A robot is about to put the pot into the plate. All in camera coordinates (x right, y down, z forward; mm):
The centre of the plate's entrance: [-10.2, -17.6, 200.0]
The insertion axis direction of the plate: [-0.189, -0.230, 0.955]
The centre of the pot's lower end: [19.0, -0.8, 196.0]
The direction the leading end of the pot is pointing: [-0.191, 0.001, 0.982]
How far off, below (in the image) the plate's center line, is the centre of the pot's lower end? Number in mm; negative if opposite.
15.4
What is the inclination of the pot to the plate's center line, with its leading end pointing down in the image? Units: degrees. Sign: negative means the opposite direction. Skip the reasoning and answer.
13.4
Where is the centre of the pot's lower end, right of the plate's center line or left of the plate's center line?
right
